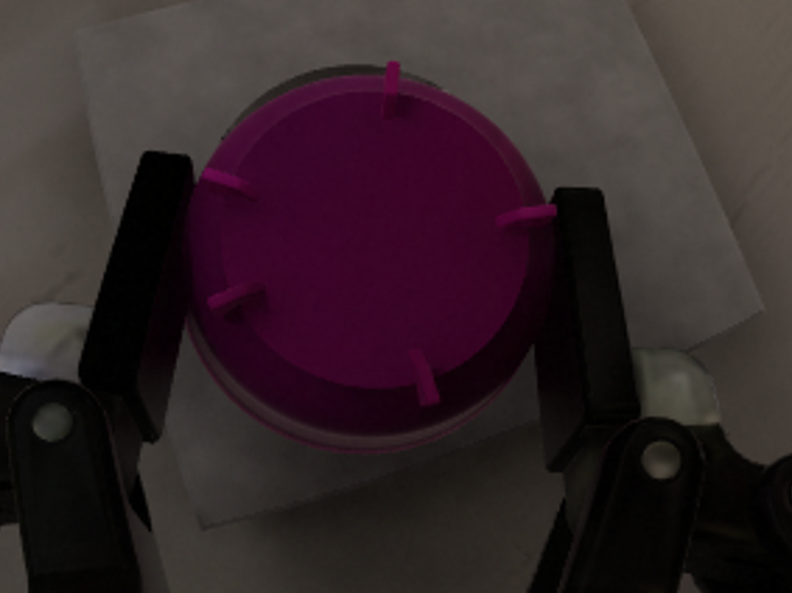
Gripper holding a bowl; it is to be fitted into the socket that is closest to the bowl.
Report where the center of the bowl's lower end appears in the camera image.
[362, 273]
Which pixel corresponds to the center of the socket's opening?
[362, 214]
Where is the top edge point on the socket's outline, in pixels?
[365, 64]
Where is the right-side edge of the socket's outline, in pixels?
[521, 216]
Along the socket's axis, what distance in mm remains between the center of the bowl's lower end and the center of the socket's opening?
Can't tell exactly when looking along the axis: about 21 to 38 mm. A look from the side would help.
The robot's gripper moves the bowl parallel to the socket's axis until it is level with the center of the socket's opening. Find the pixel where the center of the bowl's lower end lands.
[353, 289]
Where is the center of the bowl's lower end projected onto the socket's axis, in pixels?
[372, 186]
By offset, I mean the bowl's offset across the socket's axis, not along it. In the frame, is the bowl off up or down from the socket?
down
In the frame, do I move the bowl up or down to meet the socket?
up
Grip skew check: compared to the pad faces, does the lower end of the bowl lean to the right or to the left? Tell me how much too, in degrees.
1° left
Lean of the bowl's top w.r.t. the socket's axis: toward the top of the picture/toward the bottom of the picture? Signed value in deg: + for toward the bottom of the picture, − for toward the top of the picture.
-1
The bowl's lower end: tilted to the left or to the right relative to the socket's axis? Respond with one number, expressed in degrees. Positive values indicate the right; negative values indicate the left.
1
